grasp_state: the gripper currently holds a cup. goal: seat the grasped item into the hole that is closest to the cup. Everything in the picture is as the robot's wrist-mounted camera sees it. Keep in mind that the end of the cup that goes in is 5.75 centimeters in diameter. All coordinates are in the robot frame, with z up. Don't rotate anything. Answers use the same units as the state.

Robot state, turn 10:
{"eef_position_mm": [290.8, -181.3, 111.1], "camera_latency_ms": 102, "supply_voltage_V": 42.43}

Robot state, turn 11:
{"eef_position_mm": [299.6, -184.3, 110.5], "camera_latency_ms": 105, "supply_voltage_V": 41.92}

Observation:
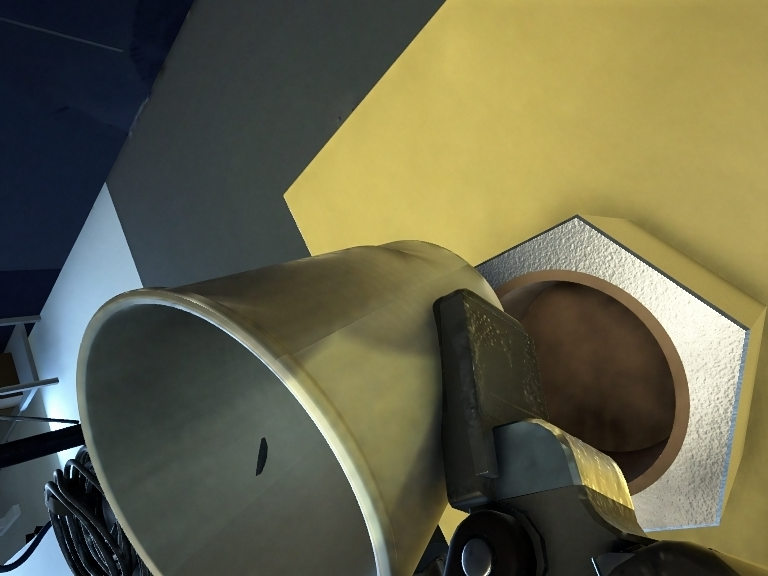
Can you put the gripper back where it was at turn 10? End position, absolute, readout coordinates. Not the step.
[290.8, -181.3, 111.1]
